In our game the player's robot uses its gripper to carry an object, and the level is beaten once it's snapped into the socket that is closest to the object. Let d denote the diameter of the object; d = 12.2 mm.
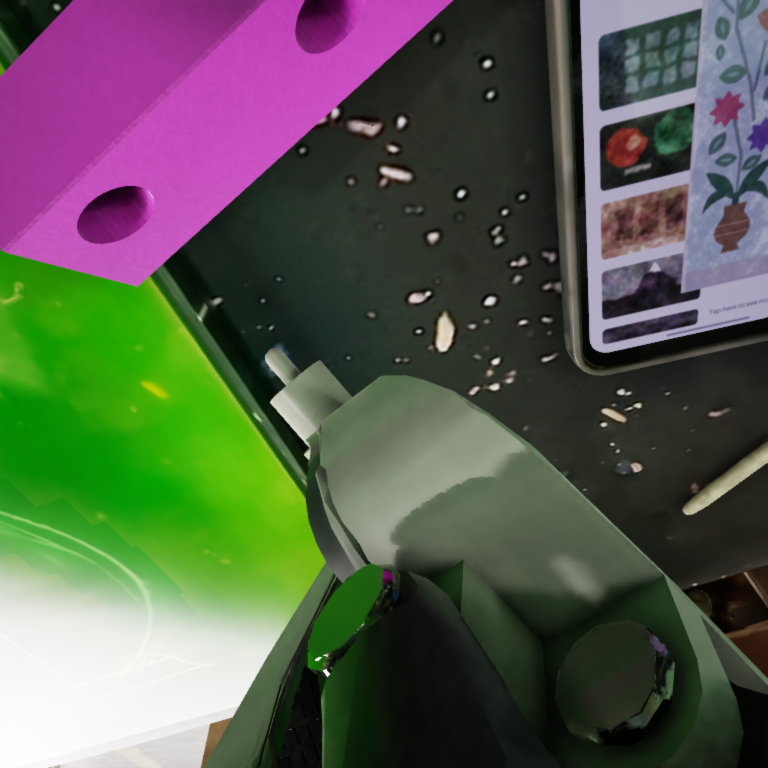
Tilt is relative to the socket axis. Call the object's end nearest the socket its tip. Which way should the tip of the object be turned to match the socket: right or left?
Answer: Right
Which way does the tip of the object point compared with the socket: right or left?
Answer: Left
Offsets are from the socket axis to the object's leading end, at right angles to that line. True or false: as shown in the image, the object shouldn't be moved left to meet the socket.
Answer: False
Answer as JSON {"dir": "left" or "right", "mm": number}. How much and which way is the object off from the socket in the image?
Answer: {"dir": "right", "mm": 6.5}
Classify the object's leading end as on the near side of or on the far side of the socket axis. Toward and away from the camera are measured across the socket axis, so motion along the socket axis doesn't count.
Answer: near side
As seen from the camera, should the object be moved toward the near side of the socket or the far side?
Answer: far
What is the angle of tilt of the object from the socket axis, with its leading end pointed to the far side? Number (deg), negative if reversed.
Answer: -8
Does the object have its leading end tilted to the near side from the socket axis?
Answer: yes
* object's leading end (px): (268, 350)
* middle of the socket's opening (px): (117, 215)
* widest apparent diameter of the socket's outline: 83 px
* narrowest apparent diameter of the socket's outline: 50 px
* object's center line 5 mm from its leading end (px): (290, 375)
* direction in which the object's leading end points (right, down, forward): [-0.65, -0.76, -0.04]
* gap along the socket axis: 34.6 mm
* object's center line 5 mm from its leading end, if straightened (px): (288, 376)
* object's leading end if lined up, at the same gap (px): (238, 382)
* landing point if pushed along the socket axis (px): (140, 177)
